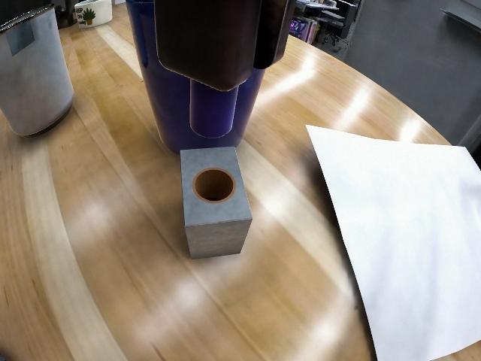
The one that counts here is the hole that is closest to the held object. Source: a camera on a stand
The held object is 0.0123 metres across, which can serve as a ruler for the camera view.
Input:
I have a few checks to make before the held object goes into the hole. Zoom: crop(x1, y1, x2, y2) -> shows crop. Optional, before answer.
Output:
crop(140, 70, 330, 260)
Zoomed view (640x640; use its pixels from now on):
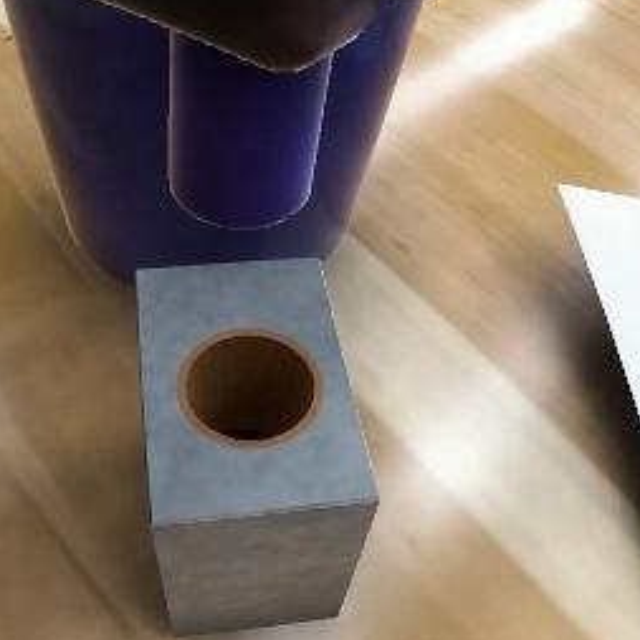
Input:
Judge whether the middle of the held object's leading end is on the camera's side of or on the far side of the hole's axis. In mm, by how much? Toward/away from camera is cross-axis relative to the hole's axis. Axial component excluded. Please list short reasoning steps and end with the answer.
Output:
Bottom at (239, 185), hole at (250, 385)
Gap along the axis ≈ 28.7 mm
Pushed straight in, it lands at (233, 379)
Its miss has a component of 4.9 px away from the camera
Scale that way ≈ 7.05 px/mm
Offset = 4.9 / 7.05 = 0.7 mm
Answer: 0.7 mm to the far side
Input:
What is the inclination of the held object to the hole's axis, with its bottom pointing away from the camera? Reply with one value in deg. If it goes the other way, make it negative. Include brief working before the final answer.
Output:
Bottom at (239, 185)
10 mm back along its center line: (247, 88)
If it were straight, that would be at (244, 89)
The difference has a component of 0.3 px away from the camera
At about 6.66 px/mm, that's 0.3 / 6.66 = 0.0 mm
Its top leans asin(0.0 / 10) = 0° that way
Answer: 0
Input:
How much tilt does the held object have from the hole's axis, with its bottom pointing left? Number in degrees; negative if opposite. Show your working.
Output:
Bottom at (239, 185)
10 mm back along its center line: (247, 88)
If it were straight, that would be at (244, 89)
The difference has a component of 3.2 px right
At about 12.64 px/mm, that's 3.2 / 12.64 = 0.3 mm
Its top leans asin(0.3 / 10) = 2° that way, so its bottom points left
Answer: 2
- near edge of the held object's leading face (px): (236, 232)
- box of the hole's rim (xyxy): [185, 335, 314, 440]
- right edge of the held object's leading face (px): (310, 190)
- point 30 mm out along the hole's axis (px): (262, 179)
